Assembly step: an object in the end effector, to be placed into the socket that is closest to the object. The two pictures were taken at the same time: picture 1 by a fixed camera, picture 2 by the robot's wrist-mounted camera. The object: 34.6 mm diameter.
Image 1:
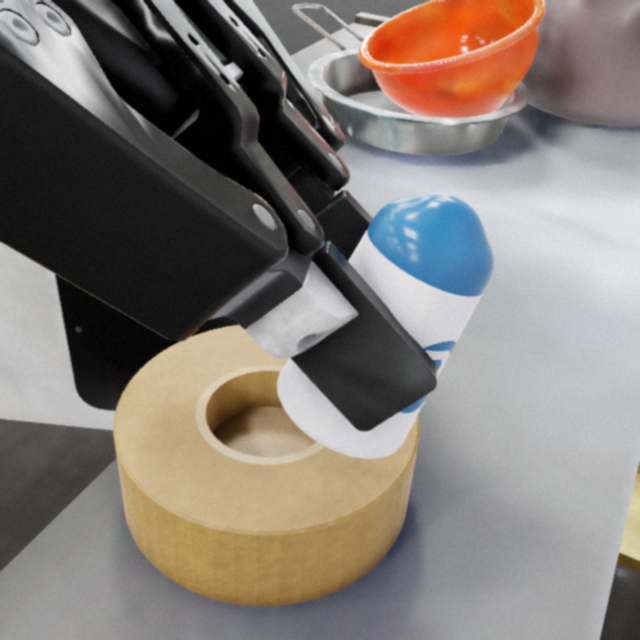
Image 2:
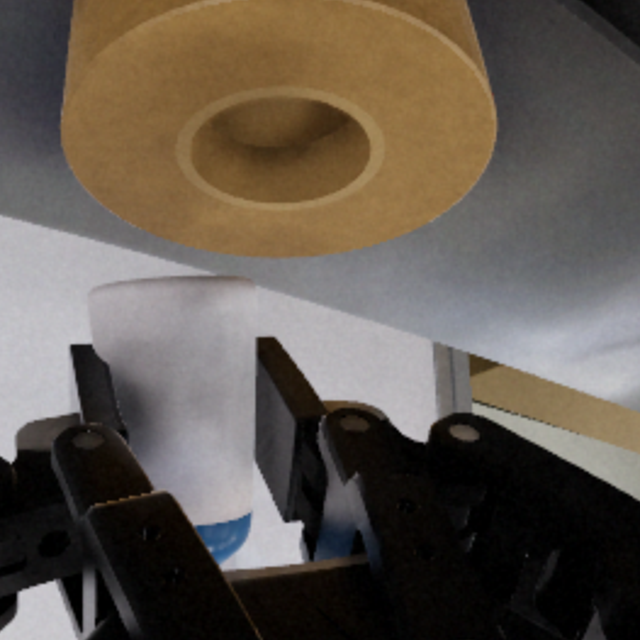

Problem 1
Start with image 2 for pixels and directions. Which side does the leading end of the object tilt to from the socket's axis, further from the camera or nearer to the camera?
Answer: nearer

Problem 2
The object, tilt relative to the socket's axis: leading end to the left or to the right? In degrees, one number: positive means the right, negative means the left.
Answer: -5

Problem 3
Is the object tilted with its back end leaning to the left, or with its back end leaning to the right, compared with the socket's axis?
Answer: right

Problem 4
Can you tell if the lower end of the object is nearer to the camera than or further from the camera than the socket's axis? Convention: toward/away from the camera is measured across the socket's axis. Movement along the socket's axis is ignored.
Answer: further

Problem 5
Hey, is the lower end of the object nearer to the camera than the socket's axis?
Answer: no
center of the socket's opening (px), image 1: (268, 411)
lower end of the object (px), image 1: (338, 412)
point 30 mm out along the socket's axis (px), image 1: (270, 326)
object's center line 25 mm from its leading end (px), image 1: (383, 332)
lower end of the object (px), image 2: (170, 283)
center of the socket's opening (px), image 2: (280, 154)
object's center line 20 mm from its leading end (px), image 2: (176, 382)
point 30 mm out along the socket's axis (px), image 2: (286, 296)
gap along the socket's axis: 19.7 mm
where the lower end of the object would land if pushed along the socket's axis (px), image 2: (173, 199)
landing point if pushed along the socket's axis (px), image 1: (333, 467)

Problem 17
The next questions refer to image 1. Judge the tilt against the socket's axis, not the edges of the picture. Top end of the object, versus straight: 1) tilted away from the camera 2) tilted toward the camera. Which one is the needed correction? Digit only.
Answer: 2

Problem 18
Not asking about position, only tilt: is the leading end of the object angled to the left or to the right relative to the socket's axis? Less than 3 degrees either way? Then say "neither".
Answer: left

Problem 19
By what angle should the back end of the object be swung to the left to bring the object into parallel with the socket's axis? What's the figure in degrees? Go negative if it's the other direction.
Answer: 21
